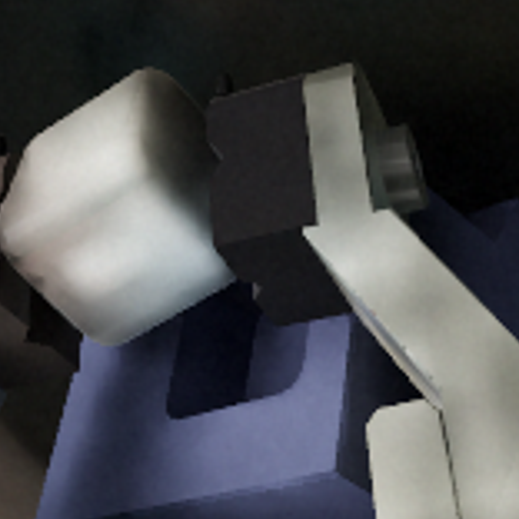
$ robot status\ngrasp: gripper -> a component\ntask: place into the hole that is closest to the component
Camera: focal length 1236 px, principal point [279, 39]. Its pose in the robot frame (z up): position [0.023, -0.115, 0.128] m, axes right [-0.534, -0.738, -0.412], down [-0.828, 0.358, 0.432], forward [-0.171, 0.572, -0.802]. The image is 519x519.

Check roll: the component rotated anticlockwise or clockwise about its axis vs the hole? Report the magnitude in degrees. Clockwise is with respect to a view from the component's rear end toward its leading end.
Anticlockwise, 16.9 deg
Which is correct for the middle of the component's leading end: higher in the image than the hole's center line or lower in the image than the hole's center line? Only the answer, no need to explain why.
Higher
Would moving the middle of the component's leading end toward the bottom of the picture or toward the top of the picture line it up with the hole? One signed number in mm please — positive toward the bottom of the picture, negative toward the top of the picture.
+1.6
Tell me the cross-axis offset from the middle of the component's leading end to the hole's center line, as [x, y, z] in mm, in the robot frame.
[-0.6, 0.7, 1.2]
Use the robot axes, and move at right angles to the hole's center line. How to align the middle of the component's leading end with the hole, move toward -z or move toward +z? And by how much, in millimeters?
+z, 1.2 mm
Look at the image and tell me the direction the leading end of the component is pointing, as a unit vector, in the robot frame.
[-0.97, 0.02, -0.23]
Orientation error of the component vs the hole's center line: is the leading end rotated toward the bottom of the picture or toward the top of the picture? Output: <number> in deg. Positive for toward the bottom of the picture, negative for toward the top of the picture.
+10.9
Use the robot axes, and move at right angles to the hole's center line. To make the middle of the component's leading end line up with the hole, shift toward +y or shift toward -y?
+y
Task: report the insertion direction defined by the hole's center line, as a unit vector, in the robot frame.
[-0.90, 0.01, -0.44]
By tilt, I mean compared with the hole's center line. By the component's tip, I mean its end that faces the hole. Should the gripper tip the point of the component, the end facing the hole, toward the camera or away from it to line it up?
Away from it
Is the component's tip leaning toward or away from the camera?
It's leaning toward the camera.
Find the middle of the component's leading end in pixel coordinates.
[189, 266]
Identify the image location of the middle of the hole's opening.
[243, 320]
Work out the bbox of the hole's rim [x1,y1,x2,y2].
[161, 217, 323, 424]
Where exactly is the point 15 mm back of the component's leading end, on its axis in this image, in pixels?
[91, 164]
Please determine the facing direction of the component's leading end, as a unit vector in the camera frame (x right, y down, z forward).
[0.60, 0.71, 0.36]
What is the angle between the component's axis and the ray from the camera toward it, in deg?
64.0 deg
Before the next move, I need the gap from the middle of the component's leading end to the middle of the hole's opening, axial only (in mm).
9.0 mm
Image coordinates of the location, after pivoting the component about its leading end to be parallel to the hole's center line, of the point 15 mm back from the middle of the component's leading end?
[78, 192]
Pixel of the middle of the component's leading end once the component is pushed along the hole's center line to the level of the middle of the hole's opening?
[250, 307]
